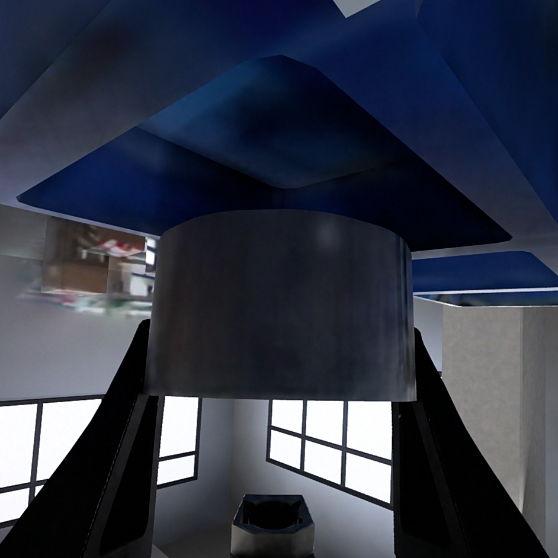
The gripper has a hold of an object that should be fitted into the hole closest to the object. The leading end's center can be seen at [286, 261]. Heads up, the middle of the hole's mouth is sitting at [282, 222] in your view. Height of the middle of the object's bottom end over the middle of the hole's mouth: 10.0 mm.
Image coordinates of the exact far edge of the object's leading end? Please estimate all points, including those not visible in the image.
[284, 290]
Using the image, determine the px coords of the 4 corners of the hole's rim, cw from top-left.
[7, 200], [283, 36], [518, 241], [282, 265]
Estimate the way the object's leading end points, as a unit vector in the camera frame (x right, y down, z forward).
[0.02, -0.98, 0.21]
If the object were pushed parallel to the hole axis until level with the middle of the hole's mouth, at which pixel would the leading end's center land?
[287, 229]
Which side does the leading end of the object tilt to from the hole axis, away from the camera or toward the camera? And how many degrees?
8° away
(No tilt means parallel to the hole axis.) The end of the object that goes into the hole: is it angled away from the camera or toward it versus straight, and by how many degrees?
Away from the camera, 8°
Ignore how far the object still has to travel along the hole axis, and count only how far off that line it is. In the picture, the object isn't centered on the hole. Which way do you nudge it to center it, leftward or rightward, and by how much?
Leftward, 1.6 mm
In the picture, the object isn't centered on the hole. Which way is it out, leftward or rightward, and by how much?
Rightward, 1.6 mm
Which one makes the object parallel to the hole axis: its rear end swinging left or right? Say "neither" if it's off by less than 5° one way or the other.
neither
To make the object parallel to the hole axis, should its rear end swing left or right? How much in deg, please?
1° left
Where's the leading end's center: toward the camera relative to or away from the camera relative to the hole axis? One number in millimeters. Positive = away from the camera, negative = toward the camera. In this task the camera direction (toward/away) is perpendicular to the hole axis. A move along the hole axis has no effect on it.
8.1
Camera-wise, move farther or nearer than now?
Nearer
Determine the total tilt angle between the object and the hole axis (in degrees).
8
